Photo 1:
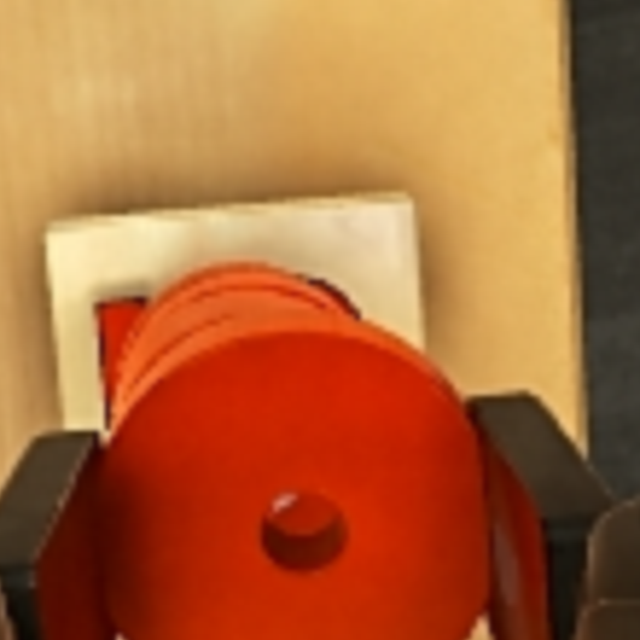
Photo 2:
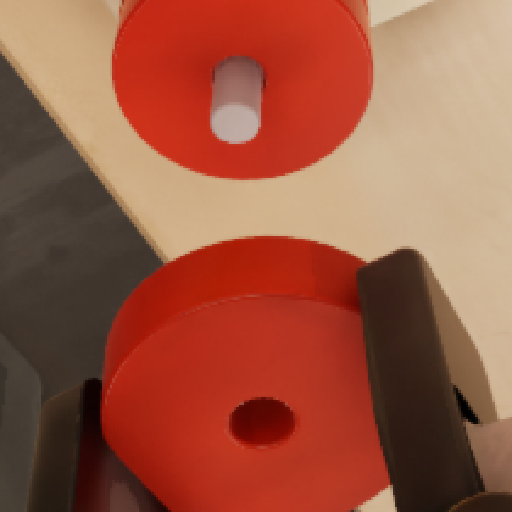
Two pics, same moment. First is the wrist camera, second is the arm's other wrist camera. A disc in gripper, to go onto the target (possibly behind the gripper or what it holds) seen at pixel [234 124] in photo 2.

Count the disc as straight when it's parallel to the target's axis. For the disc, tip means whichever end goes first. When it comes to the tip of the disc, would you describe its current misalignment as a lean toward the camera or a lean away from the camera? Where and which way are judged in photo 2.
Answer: Away
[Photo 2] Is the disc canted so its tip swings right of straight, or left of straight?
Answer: Left
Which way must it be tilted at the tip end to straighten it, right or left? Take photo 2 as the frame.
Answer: right
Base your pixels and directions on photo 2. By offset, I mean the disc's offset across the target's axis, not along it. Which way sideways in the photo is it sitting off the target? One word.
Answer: right
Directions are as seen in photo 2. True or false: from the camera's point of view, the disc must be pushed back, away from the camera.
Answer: False
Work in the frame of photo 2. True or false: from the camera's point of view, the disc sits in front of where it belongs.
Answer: False
